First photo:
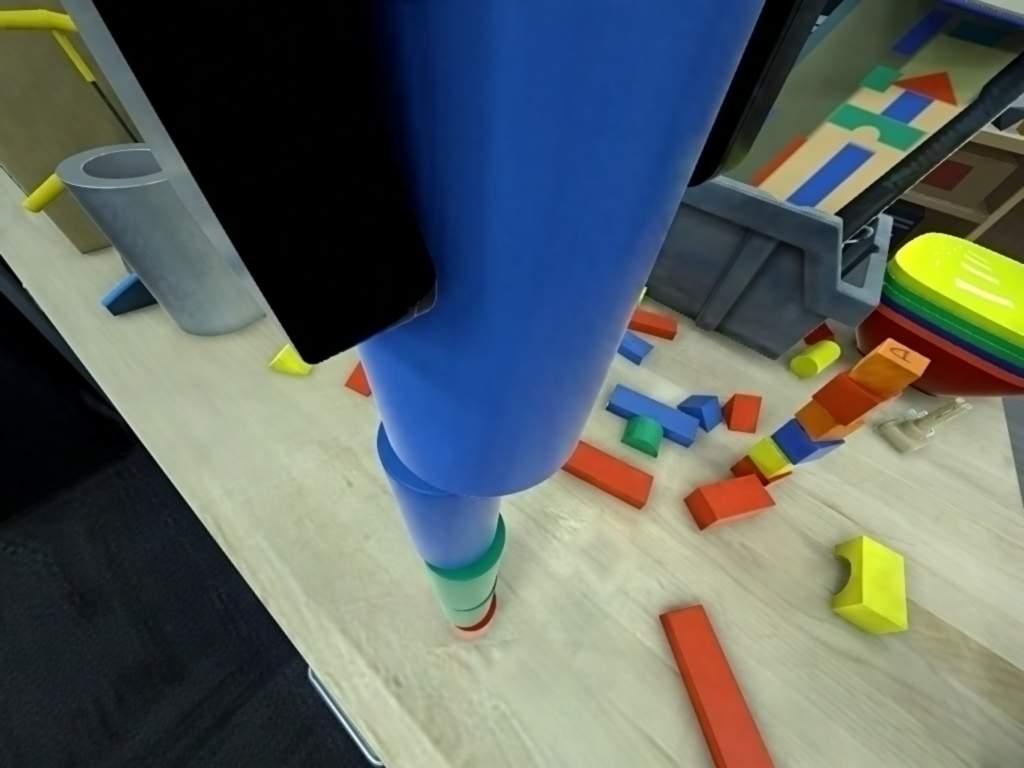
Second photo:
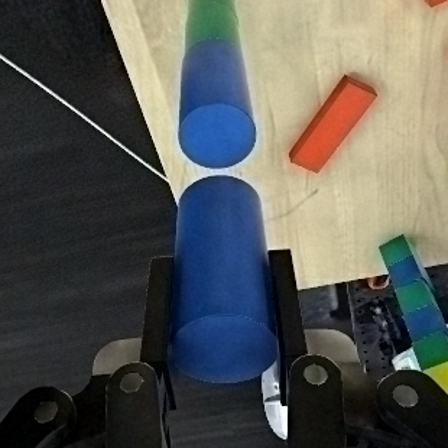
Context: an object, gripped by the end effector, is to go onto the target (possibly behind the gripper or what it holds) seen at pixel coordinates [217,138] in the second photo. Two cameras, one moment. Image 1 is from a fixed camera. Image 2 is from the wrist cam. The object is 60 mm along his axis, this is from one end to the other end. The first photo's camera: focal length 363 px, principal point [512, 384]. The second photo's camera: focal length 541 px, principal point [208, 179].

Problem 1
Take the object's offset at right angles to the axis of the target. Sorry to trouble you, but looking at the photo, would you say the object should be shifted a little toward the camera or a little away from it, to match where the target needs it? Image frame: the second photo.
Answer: toward

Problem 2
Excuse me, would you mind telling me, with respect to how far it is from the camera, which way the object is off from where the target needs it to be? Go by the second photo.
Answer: Too far from the camera

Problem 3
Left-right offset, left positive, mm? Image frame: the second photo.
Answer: 0.7 mm

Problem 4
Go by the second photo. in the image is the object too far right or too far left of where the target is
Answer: too far left
